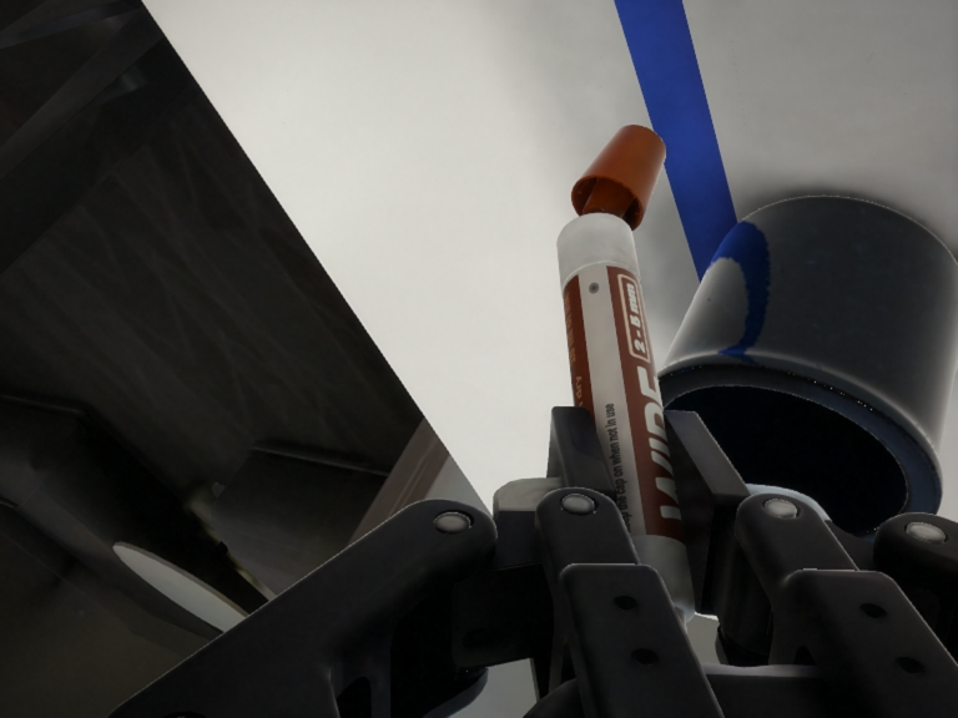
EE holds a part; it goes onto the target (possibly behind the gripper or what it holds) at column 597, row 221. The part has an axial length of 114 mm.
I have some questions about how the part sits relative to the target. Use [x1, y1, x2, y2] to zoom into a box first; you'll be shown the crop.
[450, 130, 660, 340]
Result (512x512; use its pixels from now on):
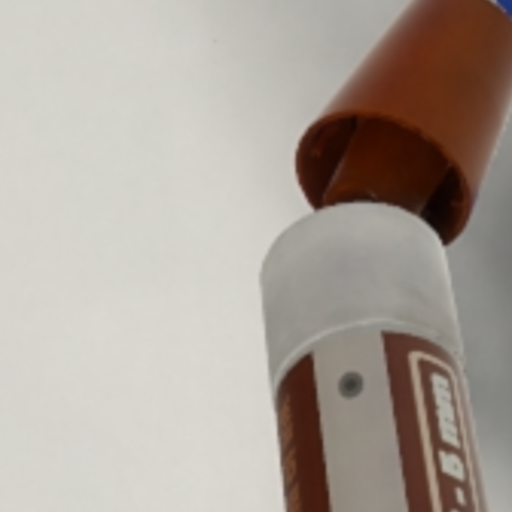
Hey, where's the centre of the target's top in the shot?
(360, 222)
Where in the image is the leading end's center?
(352, 270)
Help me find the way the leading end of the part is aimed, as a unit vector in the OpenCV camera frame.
[-0.01, -0.77, 0.63]
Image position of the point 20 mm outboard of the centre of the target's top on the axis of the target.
(280, 361)
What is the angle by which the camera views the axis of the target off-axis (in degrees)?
48
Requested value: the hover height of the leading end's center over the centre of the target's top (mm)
7
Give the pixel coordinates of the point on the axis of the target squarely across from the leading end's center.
(333, 268)
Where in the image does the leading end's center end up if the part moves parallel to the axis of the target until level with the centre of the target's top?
(378, 224)
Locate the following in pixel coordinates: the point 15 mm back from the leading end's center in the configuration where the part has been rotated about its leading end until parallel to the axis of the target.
(291, 378)
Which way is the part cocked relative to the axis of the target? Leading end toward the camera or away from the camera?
Away
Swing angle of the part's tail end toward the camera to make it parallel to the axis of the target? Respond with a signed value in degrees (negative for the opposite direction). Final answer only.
-12
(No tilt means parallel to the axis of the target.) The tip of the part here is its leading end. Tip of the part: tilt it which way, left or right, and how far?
25° to the right
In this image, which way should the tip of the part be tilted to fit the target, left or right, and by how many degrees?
Right, 25 degrees
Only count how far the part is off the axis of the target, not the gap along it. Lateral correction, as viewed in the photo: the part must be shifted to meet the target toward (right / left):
Left
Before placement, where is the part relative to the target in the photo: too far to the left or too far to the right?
It's too far to the right.
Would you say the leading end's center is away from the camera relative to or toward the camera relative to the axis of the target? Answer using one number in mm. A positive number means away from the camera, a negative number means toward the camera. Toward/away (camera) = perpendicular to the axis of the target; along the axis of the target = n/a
-1
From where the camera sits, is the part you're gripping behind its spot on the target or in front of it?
In front
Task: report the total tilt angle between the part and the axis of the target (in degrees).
27
